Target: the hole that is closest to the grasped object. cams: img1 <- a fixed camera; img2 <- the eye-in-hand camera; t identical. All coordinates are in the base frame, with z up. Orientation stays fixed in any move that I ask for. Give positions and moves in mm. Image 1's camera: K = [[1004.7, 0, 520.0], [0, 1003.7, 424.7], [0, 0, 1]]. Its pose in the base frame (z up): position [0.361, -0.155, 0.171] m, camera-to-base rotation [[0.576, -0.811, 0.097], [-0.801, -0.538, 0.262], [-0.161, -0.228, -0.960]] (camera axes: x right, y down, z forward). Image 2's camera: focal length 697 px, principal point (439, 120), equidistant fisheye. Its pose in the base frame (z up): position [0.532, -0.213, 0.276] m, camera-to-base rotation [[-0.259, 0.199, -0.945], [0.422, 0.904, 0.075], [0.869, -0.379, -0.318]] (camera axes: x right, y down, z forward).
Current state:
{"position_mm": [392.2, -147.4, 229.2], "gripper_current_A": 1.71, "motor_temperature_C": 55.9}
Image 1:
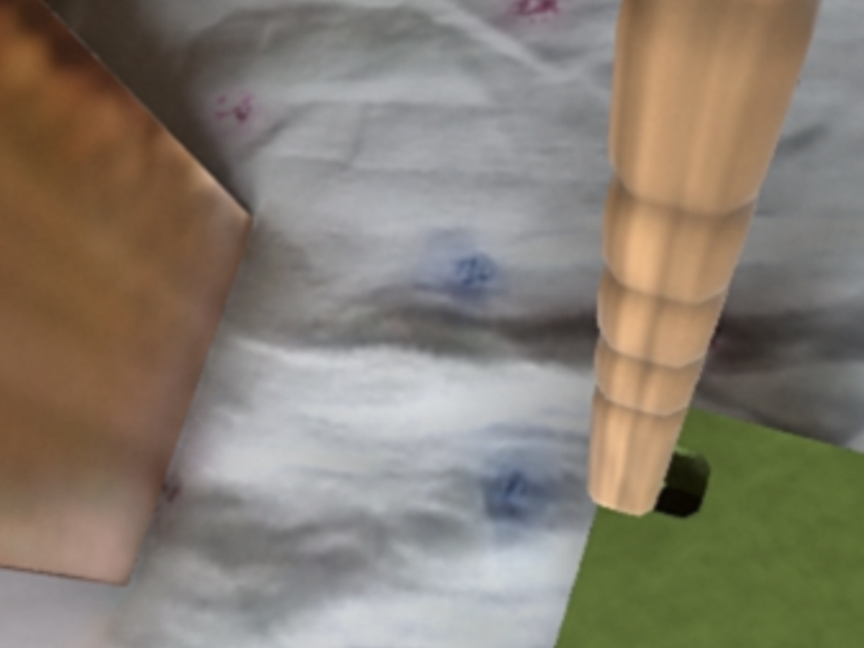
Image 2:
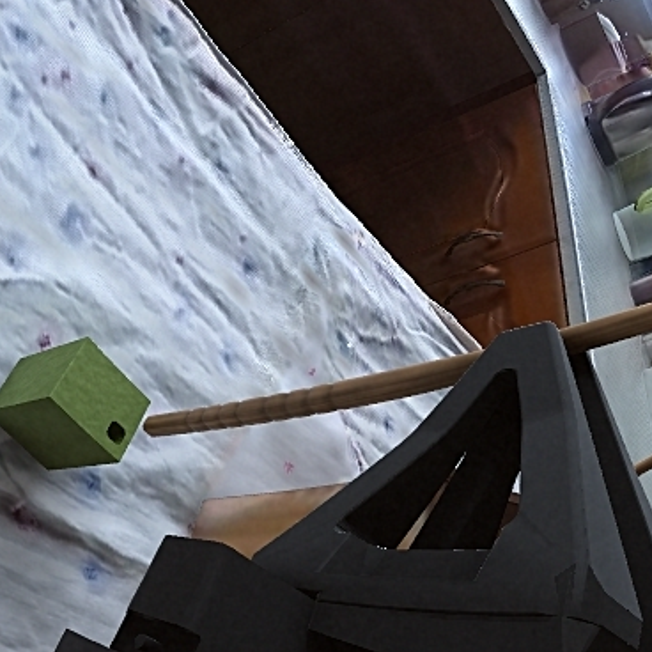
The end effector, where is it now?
[392.2, -147.4, 229.2]

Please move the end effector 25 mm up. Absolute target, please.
[392.2, -147.4, 254.2]

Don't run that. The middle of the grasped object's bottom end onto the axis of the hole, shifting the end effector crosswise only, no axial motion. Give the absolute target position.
[396.7, -149.5, 229.2]

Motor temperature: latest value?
55.9 C
